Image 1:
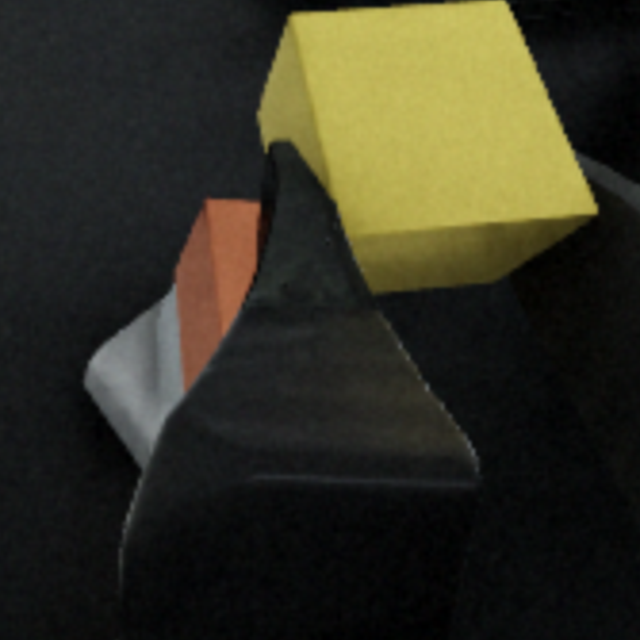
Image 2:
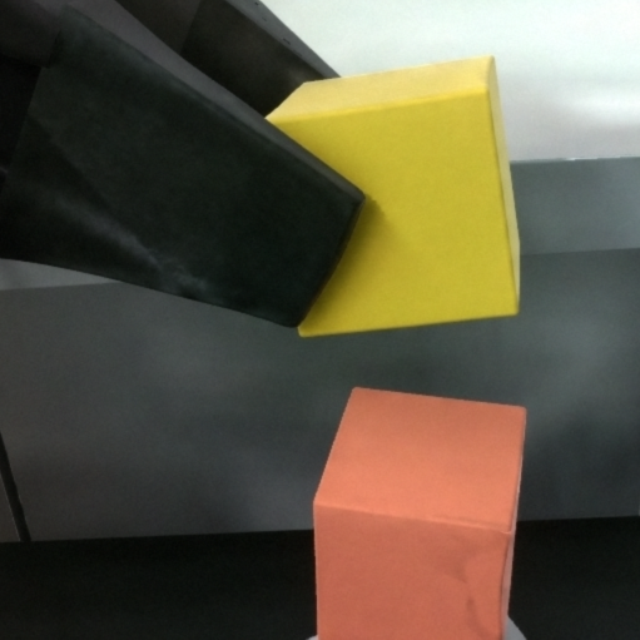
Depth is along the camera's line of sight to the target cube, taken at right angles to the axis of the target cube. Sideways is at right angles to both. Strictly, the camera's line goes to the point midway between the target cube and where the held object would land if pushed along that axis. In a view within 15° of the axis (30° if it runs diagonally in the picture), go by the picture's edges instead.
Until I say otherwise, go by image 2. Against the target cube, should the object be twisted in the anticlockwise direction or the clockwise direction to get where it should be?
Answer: clockwise
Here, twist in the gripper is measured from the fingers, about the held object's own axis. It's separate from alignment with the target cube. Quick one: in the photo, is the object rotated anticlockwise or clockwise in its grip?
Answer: It's rotated anticlockwise in its grip.
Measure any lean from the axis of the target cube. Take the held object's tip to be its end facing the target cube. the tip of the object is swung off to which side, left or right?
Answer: right
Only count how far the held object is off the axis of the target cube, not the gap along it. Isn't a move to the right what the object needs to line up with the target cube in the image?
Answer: Yes
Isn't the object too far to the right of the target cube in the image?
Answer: No
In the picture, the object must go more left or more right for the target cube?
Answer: More right
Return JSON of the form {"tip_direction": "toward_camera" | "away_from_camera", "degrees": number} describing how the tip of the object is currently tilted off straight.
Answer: {"tip_direction": "toward_camera", "degrees": 12}
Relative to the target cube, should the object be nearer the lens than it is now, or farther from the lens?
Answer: Farther
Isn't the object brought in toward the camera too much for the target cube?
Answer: Yes
